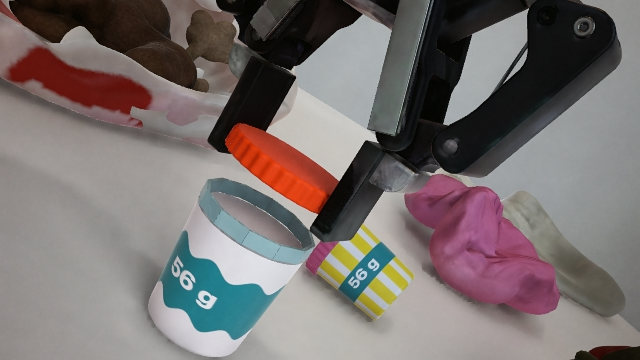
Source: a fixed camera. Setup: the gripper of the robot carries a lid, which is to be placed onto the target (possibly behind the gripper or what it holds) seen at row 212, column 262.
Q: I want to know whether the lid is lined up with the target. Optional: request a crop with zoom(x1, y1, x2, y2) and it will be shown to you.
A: zoom(160, 50, 400, 290)
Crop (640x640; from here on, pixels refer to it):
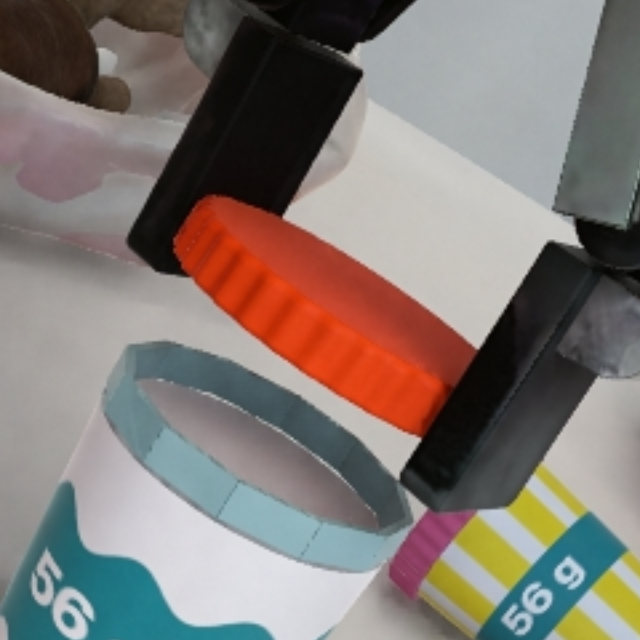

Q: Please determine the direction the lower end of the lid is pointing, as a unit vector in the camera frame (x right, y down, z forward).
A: [-0.55, 0.82, 0.17]

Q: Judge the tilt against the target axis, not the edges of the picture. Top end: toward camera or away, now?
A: away

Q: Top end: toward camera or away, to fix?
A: toward

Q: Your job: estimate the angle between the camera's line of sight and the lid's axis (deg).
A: 79°

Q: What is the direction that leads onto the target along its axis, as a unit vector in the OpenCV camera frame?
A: [-0.52, 0.82, 0.21]

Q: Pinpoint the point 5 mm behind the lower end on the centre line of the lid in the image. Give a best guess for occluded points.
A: (354,315)

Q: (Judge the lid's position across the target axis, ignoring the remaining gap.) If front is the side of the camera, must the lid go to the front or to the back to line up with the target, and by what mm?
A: To the front, 4.2 mm.

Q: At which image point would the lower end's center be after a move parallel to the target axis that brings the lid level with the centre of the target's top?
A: (282,428)

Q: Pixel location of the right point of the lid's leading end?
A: (491,449)

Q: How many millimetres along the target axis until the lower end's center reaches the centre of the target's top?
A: 14.1 mm

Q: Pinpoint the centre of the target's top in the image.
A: (272,433)

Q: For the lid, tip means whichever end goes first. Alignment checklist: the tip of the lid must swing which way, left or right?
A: right

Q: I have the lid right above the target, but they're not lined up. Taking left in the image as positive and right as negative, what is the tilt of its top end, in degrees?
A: -2°
